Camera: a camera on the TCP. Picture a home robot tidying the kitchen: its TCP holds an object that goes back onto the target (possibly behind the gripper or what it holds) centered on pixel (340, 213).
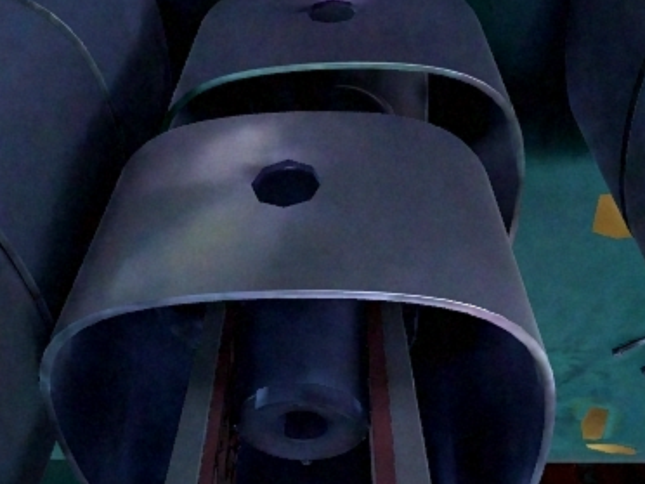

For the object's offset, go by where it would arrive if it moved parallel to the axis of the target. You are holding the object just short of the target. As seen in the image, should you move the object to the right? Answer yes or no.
Yes
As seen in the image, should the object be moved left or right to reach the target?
Right
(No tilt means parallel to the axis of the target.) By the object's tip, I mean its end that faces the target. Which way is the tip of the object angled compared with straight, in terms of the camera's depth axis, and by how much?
Away from the camera, 1.9°
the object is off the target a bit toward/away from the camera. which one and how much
away, 5.3 mm
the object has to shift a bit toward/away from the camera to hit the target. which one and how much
toward, 5.3 mm
